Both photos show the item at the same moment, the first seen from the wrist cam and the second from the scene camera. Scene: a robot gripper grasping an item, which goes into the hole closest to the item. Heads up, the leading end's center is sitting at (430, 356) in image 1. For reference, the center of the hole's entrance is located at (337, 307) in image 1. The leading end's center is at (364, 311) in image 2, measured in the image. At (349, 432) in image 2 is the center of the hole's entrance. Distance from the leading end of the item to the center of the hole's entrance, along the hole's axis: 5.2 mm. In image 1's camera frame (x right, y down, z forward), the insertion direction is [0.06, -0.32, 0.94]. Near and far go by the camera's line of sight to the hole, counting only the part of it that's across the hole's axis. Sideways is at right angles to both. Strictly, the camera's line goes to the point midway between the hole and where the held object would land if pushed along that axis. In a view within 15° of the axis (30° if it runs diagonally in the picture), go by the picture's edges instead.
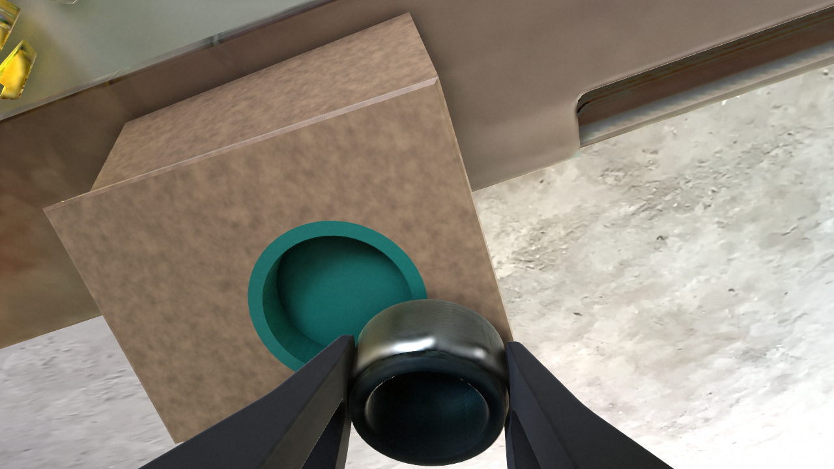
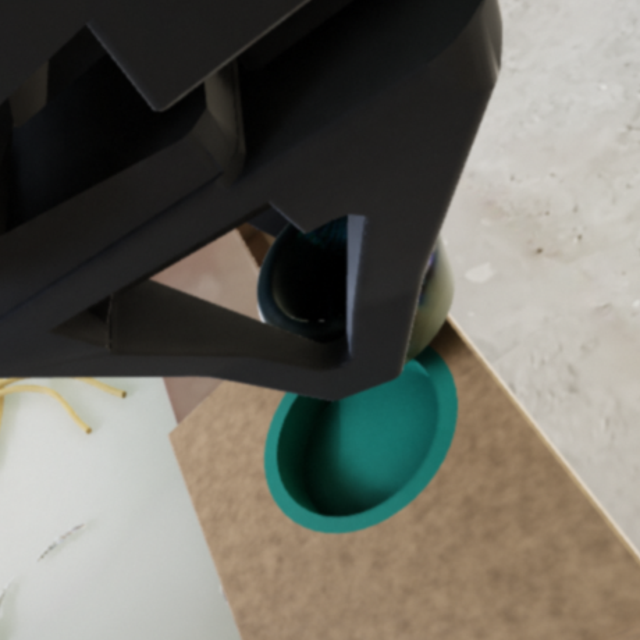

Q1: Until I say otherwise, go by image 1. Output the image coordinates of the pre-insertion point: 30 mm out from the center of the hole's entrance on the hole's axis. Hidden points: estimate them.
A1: (304, 381)
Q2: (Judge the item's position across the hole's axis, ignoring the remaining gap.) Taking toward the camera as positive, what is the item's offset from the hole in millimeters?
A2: -4 mm
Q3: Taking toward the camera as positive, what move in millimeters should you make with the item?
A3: 4 mm
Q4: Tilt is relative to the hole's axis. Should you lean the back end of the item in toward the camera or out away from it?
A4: toward
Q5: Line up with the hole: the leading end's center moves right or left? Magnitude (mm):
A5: left, 24 mm
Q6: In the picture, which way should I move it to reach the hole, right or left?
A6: left
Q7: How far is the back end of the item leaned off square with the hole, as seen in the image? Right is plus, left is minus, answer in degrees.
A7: 2.3°
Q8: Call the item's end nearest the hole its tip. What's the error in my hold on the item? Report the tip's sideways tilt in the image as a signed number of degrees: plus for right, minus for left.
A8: -2.3°
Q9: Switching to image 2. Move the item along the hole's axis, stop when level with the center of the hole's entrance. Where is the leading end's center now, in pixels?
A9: (376, 322)
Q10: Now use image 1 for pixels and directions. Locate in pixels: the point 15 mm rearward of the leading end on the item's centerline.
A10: (427, 406)
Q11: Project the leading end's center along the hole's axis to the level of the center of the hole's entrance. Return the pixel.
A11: (430, 345)
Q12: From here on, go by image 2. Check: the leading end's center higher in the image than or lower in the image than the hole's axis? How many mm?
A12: higher, 20 mm
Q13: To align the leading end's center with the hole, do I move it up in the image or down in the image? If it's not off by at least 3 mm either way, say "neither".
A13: down
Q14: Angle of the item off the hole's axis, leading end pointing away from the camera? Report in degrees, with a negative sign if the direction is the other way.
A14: 5.6
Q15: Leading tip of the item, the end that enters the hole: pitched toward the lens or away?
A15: Away
